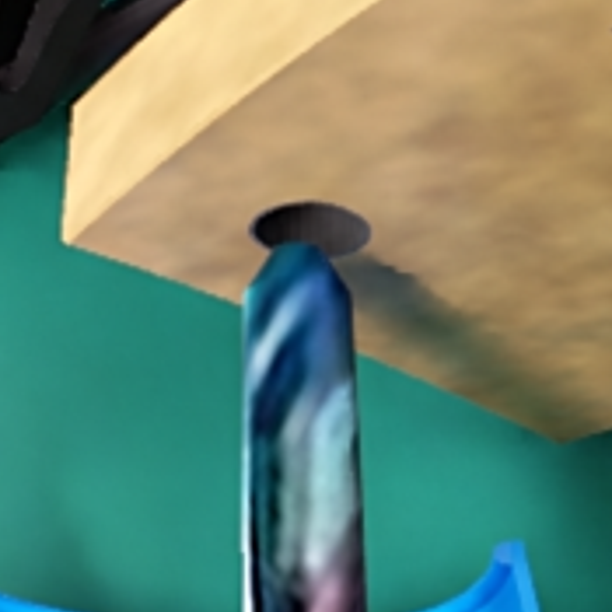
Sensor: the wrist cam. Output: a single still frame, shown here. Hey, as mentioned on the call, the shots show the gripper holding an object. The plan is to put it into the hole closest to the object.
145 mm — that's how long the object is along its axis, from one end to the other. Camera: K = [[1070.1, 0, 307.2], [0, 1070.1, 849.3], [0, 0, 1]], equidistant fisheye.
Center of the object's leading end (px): (297, 251)
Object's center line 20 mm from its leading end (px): (301, 409)
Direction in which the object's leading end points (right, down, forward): [-0.02, -1.00, -0.04]
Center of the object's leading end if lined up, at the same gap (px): (311, 253)
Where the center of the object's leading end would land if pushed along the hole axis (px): (297, 230)

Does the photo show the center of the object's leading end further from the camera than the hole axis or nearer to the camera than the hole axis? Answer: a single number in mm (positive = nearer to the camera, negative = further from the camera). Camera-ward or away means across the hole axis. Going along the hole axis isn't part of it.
0

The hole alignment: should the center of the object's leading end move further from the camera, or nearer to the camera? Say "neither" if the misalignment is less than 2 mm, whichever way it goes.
neither

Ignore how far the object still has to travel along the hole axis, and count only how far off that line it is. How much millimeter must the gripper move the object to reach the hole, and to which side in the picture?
1 mm to the right

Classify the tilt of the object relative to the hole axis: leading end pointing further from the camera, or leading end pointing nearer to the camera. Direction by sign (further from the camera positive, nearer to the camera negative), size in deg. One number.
-4.0

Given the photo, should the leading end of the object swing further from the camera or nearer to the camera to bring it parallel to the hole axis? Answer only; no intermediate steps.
Further
